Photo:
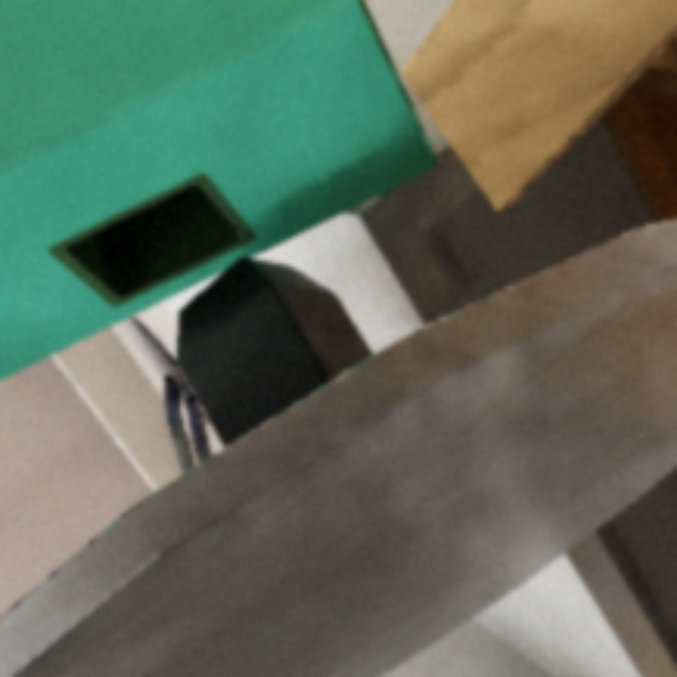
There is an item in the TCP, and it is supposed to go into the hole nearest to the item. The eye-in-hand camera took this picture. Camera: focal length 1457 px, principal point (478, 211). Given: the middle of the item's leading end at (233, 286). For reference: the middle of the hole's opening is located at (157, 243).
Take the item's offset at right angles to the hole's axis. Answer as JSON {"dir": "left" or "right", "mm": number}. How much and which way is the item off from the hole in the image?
{"dir": "right", "mm": 4.1}

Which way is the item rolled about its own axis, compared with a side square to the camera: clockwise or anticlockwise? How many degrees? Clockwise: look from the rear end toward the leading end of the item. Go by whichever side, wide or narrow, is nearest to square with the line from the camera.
25 degrees anticlockwise

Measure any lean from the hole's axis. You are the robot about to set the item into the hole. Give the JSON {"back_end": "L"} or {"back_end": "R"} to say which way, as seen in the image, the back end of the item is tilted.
{"back_end": "R"}

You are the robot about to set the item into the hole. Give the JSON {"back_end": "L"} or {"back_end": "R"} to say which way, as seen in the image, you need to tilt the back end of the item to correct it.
{"back_end": "L"}

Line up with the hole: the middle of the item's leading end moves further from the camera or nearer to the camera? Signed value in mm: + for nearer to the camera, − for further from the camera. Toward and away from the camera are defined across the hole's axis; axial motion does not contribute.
5.0

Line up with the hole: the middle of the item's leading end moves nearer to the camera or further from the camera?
nearer

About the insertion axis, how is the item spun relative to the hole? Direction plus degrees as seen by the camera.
CCW 19°

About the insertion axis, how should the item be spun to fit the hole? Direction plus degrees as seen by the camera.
CW 19°

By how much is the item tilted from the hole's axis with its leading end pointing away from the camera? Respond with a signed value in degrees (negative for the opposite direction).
-3

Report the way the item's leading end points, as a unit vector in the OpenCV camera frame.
[-0.53, -0.77, 0.35]

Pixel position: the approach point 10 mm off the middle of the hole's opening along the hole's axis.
(200, 357)

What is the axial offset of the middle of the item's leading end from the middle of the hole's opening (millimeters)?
3.2

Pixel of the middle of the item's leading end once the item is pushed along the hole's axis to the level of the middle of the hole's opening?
(219, 253)
